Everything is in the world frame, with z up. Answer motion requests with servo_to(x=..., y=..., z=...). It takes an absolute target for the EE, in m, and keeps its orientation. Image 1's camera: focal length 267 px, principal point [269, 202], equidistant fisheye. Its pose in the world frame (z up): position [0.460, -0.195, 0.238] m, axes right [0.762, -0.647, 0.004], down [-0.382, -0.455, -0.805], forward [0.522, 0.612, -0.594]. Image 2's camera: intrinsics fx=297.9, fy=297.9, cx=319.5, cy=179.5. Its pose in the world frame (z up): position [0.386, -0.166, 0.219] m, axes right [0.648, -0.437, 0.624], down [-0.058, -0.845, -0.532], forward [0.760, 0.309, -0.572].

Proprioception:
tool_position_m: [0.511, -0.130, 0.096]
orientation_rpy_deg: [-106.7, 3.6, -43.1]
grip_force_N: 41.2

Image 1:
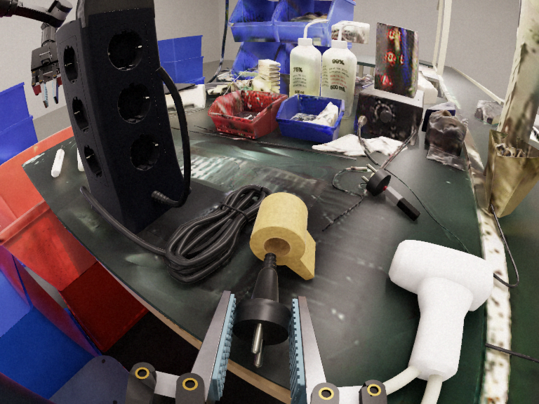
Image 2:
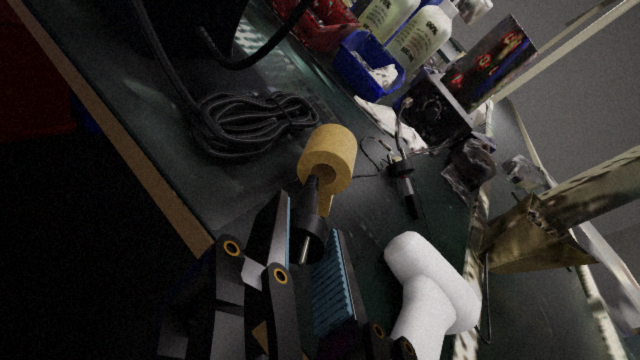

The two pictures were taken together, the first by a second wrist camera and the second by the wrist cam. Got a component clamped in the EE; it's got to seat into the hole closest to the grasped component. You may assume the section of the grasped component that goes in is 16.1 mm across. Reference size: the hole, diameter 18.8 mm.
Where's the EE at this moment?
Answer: [0.511, -0.130, 0.096]
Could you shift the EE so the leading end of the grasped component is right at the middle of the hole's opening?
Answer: servo_to(x=0.515, y=-0.132, z=0.102)
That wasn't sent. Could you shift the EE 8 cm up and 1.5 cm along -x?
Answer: servo_to(x=0.496, y=-0.130, z=0.176)
